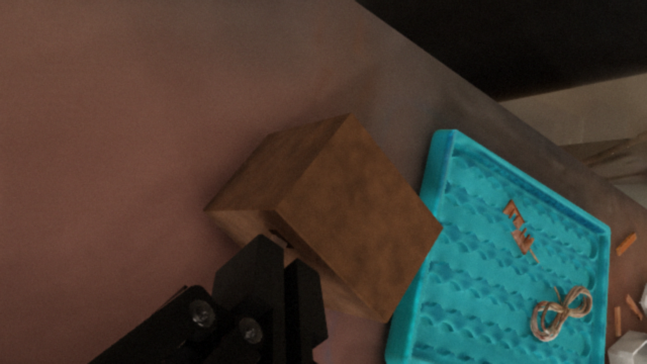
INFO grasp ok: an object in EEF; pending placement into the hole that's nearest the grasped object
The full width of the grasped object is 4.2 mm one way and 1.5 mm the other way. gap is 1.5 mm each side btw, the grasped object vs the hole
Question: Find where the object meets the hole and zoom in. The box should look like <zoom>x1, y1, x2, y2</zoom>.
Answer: <zoom>210, 190, 320, 300</zoom>
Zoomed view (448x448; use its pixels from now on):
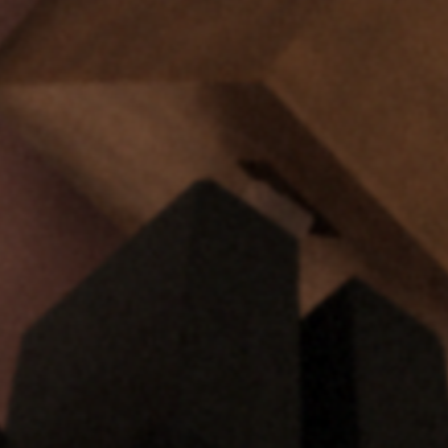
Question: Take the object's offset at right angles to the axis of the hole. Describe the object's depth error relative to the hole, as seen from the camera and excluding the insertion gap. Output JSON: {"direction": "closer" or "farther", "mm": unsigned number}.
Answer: {"direction": "closer", "mm": 3.1}
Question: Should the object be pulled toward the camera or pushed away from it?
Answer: pushed
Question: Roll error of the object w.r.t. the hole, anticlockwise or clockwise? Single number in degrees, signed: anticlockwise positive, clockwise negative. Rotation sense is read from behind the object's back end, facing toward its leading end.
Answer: 10.2
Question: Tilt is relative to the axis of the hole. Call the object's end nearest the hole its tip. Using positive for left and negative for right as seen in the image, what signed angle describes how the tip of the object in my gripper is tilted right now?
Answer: 7.6°
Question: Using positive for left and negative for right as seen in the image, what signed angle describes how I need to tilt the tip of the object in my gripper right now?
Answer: -7.6°
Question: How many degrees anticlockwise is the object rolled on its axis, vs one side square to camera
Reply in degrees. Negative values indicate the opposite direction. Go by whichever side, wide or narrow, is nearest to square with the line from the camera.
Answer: -17.2
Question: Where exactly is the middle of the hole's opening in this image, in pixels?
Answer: (288, 199)
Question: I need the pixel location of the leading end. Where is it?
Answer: (284, 198)
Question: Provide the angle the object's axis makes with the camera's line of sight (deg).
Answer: 73.7 degrees
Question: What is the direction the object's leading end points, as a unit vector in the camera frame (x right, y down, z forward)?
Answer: [0.44, -0.80, 0.41]
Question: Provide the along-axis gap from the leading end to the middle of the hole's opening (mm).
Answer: 1.1 mm
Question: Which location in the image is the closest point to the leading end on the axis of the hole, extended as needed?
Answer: (277, 212)
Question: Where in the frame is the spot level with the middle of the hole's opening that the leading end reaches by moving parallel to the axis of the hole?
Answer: (294, 184)
